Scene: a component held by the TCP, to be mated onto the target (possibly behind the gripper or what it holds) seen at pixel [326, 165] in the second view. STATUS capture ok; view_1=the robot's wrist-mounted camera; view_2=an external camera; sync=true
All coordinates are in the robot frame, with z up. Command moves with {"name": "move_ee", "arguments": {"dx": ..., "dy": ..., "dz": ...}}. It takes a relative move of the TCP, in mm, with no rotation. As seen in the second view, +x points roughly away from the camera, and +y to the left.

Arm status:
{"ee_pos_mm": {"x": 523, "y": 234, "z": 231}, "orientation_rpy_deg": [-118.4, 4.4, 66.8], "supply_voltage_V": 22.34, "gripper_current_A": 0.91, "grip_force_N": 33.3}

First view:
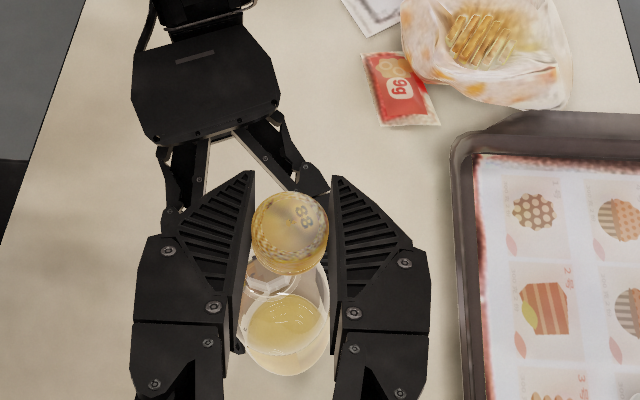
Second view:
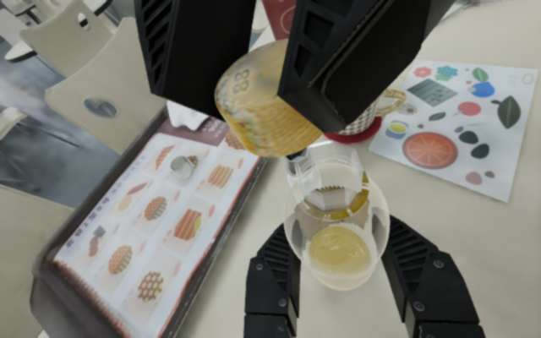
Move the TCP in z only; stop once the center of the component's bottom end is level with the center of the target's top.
{"name": "move_ee", "arguments": {"dx": 0, "dy": 0, "dz": -24}}
